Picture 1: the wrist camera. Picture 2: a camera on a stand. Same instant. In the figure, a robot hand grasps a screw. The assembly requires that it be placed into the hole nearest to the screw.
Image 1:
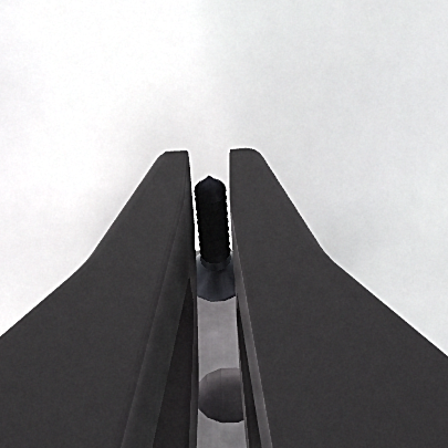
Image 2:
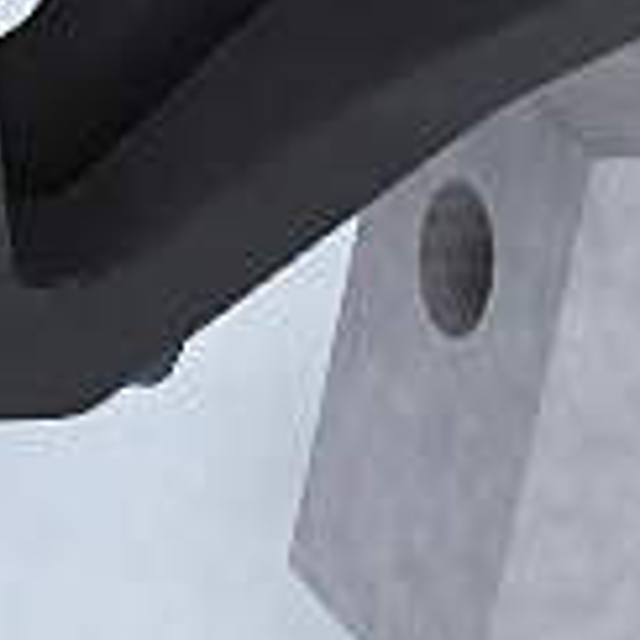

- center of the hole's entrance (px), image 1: (229, 394)
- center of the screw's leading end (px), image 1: (217, 276)
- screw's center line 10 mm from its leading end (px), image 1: (212, 225)
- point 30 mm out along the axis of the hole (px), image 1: (221, 219)
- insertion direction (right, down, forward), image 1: [0.03, 0.77, 0.64]
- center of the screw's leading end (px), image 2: (151, 320)
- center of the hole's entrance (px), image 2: (456, 259)
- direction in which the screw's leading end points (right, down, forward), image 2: [0.77, 0.09, 0.63]
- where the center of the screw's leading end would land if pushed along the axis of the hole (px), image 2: (433, 321)
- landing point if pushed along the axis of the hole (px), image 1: (221, 368)
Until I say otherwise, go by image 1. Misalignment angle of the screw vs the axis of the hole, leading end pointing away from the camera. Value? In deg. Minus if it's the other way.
9
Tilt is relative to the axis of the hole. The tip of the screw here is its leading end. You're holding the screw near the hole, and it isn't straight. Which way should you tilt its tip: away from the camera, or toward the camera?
toward
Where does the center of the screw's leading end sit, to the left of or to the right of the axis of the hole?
left
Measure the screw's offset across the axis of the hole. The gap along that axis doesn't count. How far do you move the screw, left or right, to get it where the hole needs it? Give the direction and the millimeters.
1 mm right
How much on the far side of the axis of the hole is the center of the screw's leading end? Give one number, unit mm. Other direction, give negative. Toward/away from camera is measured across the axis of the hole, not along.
4
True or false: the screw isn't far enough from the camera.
False
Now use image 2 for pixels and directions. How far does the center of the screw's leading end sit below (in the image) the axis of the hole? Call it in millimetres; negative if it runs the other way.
3
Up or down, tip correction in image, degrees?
Up 5°
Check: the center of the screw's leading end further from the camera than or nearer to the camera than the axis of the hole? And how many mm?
3 mm further
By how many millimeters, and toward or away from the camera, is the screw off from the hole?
3 mm away from the camera.
